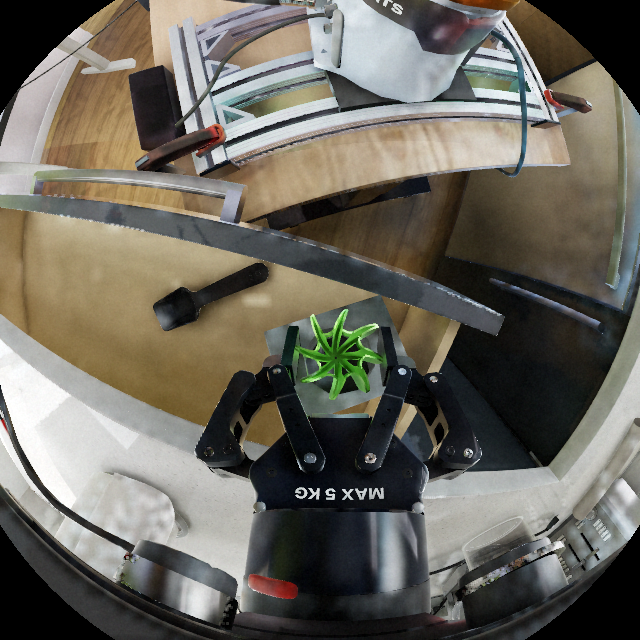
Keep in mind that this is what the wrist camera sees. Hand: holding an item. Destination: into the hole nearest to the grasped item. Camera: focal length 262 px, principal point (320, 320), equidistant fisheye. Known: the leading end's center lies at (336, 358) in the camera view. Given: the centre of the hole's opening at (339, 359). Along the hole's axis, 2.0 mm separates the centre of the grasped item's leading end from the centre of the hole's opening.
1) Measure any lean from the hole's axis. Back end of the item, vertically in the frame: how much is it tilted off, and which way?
8.9°, down
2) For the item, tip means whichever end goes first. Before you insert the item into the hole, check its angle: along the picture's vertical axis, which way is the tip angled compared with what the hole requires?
Up
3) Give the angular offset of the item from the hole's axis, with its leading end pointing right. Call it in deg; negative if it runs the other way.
-0.8
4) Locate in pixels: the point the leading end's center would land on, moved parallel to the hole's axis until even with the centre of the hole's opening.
(335, 358)
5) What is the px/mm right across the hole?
1.2
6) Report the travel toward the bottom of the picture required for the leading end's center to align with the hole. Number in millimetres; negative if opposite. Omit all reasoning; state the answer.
0.7
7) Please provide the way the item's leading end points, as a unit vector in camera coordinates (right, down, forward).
[0.01, 0.20, 0.98]
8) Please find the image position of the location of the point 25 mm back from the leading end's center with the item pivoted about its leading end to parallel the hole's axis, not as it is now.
(337, 350)
